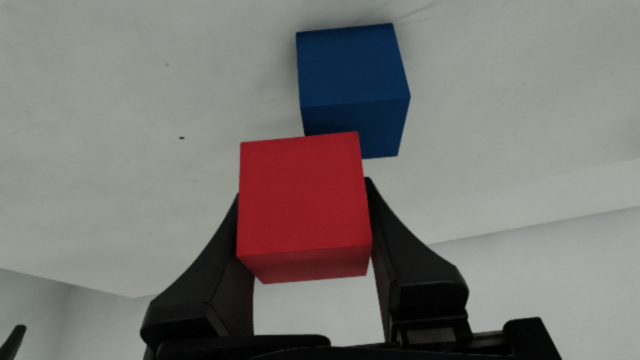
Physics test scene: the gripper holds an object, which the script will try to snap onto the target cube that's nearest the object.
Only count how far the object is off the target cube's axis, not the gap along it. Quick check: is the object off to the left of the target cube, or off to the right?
It's off to the left.

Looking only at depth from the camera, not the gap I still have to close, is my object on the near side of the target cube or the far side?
It's on the near side.

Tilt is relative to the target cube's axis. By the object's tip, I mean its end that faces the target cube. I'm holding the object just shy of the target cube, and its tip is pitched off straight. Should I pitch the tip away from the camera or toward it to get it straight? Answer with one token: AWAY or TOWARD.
AWAY
